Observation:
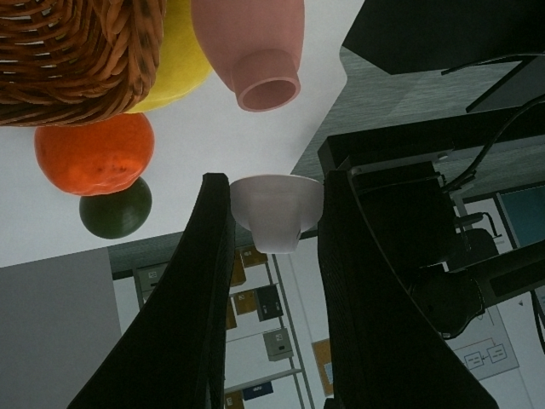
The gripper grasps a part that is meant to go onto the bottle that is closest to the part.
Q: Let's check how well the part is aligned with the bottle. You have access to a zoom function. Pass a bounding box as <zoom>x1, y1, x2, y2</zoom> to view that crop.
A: <zoom>130, 20, 390, 280</zoom>
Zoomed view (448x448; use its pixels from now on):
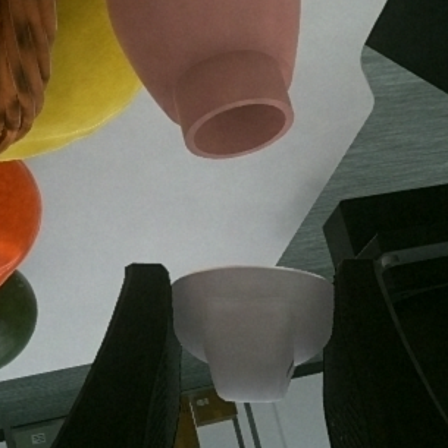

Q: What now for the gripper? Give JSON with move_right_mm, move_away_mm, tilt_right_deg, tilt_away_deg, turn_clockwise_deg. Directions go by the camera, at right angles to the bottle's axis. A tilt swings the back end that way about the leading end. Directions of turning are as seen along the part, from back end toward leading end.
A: {"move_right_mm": 4.8, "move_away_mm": -7.8, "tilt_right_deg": 16, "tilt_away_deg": 0, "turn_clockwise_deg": 0}

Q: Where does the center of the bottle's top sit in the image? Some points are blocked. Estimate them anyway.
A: x=240, y=130

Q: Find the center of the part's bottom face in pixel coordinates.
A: x=253, y=287

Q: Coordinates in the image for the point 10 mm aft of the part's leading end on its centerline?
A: x=252, y=344

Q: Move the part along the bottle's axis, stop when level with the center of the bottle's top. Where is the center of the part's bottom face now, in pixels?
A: x=218, y=158
